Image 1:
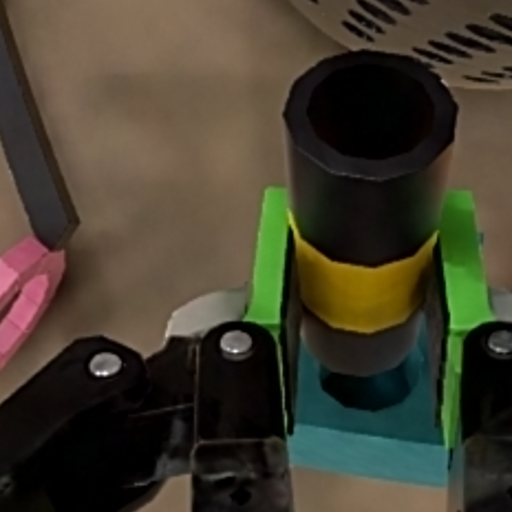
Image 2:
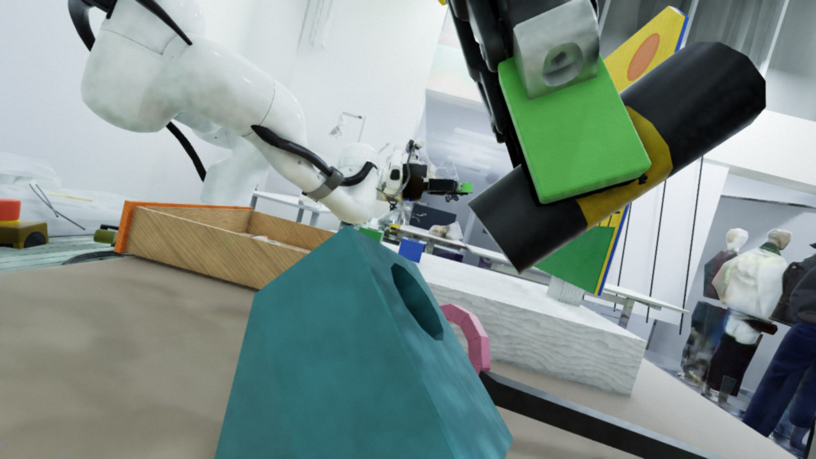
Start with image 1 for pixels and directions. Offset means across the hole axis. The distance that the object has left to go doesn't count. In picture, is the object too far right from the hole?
No
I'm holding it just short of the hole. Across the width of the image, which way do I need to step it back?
To the right.
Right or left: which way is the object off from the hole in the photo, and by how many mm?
Left, 3 mm
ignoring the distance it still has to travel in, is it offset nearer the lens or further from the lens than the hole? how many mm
nearer the lens, 4 mm
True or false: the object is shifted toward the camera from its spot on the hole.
True
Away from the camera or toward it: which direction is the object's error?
Toward the camera.
